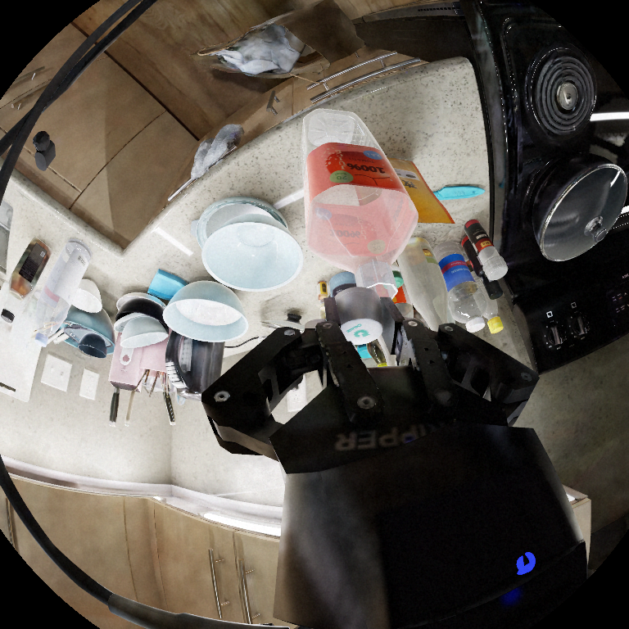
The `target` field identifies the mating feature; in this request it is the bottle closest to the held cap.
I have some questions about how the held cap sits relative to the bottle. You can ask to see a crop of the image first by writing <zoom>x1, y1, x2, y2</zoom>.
<zoom>260, 250, 420, 410</zoom>
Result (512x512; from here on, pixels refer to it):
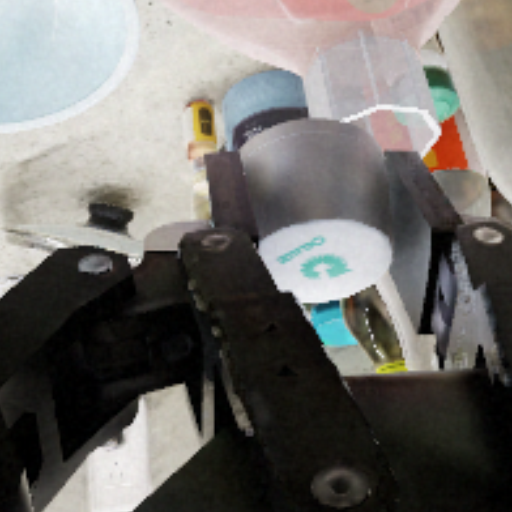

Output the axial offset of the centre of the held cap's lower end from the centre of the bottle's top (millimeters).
5

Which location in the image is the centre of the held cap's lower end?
(307, 171)

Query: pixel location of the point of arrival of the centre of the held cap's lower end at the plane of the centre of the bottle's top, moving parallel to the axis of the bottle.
(303, 150)

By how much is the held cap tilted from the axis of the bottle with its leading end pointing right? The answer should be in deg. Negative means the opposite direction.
1

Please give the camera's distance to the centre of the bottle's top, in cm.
18.0 cm

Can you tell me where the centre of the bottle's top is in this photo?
(379, 142)

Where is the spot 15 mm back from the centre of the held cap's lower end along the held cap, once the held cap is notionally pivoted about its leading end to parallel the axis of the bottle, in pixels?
(317, 234)

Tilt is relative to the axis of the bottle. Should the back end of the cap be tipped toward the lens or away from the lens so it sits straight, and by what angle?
Away from the lens, 8°

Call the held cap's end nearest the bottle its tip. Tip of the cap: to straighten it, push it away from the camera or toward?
Toward
